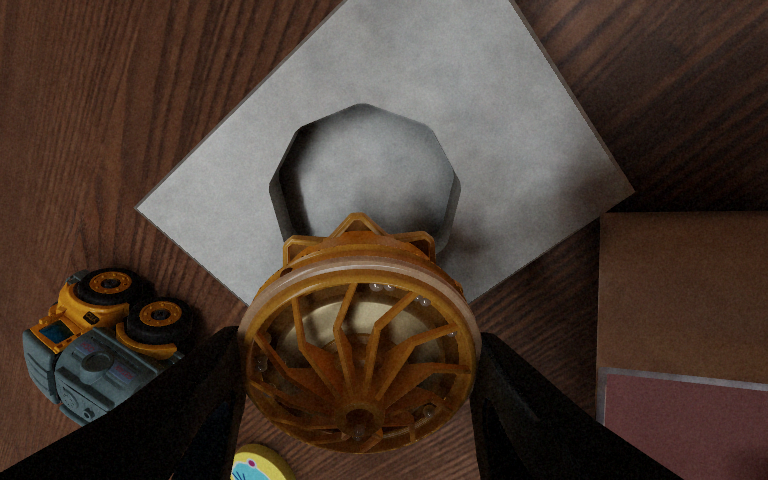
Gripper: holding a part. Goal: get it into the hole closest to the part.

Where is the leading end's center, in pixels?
(361, 303)
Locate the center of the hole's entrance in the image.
(365, 202)
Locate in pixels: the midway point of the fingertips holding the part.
(361, 353)
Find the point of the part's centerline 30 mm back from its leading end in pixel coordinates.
(357, 394)
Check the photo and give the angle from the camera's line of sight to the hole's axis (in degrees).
19.6 deg
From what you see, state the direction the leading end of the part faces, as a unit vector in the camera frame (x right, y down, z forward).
[-0.02, -0.45, 0.89]
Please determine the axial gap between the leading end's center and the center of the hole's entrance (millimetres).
17.3 mm
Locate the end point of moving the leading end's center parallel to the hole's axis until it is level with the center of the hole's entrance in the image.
(363, 271)
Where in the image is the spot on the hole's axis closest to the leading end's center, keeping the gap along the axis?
(363, 227)
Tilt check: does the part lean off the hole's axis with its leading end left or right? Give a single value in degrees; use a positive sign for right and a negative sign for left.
-0.8
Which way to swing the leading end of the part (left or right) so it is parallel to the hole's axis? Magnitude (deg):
Right, 0.8 deg
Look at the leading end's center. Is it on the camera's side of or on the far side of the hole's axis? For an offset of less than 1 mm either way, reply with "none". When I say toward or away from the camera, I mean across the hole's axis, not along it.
Far side
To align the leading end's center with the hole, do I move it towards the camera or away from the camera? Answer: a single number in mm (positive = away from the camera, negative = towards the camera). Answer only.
-20.9
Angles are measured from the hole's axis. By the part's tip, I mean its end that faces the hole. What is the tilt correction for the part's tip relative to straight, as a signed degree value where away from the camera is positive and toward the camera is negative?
+2.6°
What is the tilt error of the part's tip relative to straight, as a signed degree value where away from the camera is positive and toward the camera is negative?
-2.6°
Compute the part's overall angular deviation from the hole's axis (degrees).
2.7 deg
